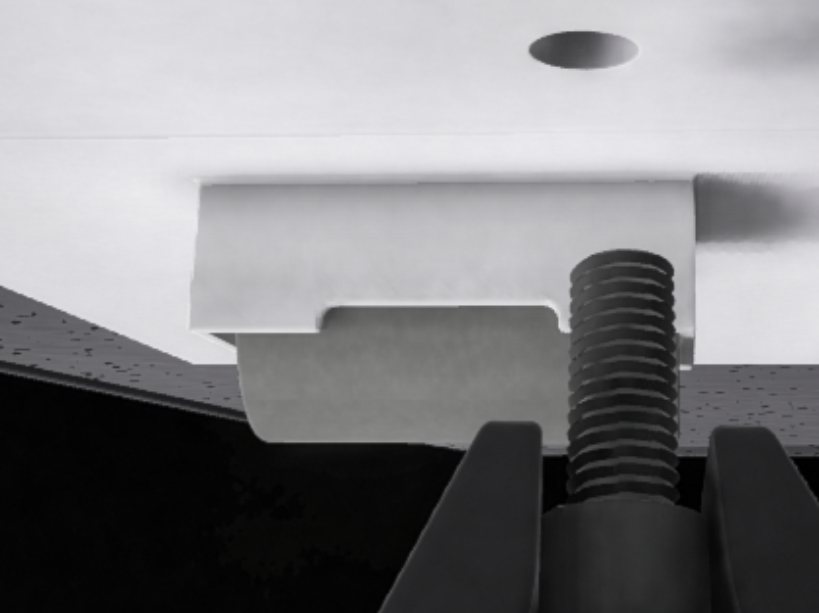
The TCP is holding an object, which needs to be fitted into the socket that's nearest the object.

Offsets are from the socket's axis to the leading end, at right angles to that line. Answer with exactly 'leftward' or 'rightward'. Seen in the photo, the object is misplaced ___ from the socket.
rightward
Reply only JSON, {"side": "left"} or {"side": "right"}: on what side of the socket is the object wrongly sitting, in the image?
{"side": "right"}
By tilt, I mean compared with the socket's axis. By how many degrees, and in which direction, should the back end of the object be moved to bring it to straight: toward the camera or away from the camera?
16°, away from the camera
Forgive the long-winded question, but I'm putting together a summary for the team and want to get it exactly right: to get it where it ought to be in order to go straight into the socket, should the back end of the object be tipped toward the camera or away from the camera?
Away
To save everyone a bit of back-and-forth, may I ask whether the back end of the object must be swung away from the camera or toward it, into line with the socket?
Away
